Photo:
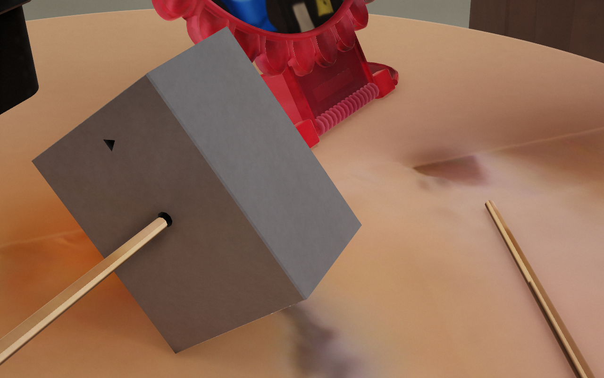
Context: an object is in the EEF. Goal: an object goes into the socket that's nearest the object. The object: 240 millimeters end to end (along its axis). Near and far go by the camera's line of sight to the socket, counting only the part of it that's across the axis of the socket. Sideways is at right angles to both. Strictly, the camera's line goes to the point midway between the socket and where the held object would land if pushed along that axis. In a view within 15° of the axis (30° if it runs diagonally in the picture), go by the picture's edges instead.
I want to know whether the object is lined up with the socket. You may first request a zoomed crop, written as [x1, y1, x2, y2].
[110, 190, 210, 290]
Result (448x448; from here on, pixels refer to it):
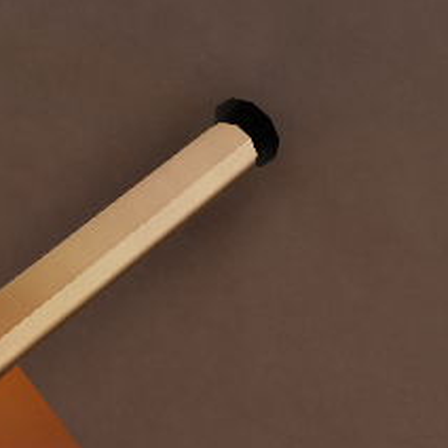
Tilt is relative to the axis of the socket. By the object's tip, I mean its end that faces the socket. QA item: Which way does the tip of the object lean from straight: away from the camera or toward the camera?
The tip leans 3° away from the camera.
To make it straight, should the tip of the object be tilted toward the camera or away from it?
The tip should be tilted 3° toward the camera.
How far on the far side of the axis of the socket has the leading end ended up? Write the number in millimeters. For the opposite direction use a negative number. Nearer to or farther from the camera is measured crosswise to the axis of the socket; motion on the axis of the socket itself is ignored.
0
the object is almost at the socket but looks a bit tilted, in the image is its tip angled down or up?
its tip is angled down.
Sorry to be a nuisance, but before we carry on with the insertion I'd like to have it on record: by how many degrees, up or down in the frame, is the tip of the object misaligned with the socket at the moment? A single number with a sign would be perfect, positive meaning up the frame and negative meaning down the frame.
-2°
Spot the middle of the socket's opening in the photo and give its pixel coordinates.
[246, 132]
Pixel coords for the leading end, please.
[230, 149]
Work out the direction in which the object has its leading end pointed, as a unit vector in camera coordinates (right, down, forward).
[0.40, -0.40, 0.83]
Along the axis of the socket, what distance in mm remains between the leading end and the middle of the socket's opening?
2 mm
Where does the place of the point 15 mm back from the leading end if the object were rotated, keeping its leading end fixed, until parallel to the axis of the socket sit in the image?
[100, 262]
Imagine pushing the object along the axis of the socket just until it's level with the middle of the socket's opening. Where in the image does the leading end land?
[245, 136]
